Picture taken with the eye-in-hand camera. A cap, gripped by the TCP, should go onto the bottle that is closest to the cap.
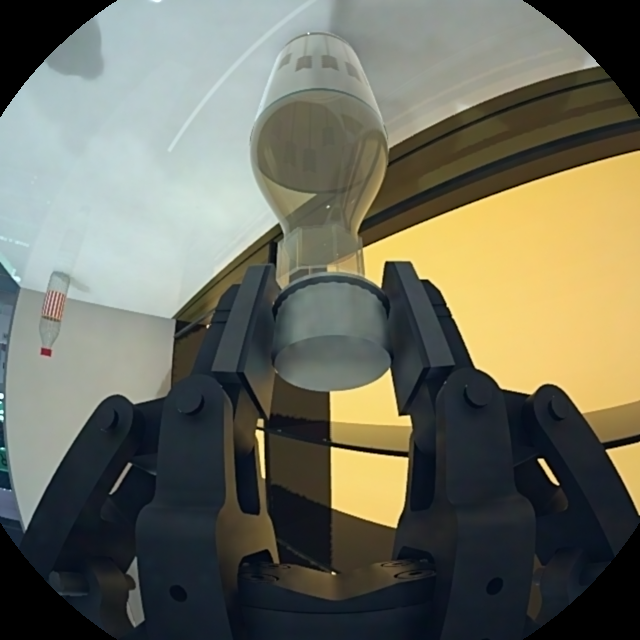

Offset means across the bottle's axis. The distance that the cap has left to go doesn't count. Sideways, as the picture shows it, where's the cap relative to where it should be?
Too far right
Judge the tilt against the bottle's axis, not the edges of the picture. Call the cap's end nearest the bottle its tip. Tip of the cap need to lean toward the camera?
Yes
